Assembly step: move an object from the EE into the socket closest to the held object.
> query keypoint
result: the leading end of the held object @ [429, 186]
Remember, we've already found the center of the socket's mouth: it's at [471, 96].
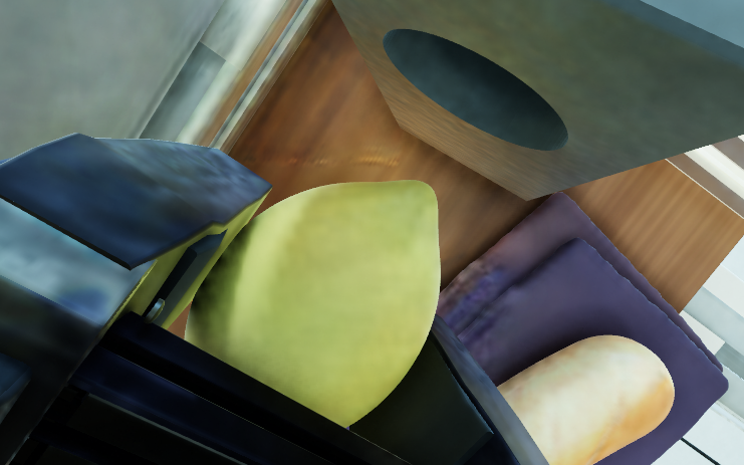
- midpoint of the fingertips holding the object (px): [310, 286]
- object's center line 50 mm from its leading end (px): [258, 370]
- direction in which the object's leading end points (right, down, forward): [0.66, -0.72, -0.23]
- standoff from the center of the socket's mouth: 15.7 mm
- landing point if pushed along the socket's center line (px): [479, 106]
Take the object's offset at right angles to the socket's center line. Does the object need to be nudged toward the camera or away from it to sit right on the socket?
Toward it
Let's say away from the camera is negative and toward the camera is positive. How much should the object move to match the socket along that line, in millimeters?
+2.1 mm
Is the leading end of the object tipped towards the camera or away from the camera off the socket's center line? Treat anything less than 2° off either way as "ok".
towards
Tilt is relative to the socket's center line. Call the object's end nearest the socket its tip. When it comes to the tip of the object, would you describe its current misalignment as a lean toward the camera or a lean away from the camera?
Toward
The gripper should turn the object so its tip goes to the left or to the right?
So the tip goes to the left.
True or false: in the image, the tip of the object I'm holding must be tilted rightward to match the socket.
False
